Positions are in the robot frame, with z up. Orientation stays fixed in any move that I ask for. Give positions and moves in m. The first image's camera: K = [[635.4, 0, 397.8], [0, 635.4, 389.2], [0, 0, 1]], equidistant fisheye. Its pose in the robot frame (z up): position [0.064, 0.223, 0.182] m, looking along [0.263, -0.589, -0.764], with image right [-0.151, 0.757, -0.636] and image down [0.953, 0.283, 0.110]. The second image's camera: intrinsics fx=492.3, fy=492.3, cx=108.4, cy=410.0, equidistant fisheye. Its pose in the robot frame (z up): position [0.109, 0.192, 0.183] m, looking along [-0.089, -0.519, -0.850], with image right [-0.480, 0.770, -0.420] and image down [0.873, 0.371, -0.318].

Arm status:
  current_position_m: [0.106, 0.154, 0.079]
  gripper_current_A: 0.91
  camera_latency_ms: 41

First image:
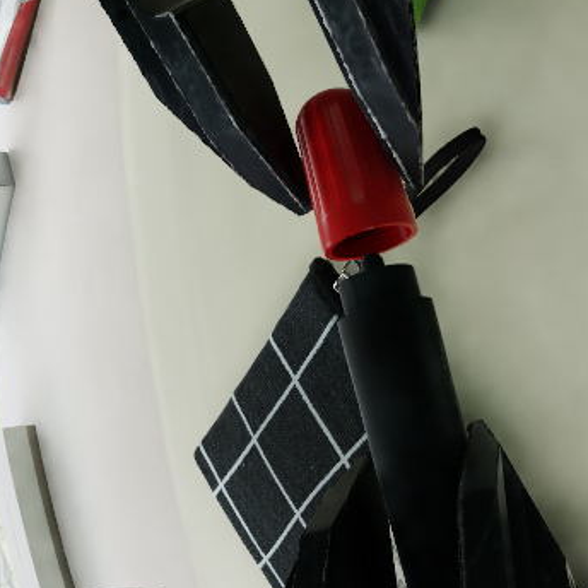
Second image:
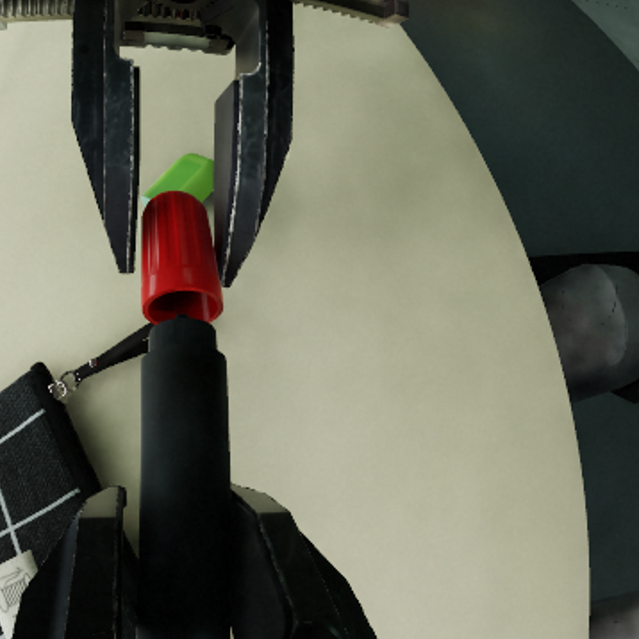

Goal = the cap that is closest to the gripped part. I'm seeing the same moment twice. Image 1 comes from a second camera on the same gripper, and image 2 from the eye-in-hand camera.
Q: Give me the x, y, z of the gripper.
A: [0.106, 0.154, 0.079]
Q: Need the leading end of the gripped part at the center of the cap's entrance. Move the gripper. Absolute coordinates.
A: [0.104, 0.153, 0.077]
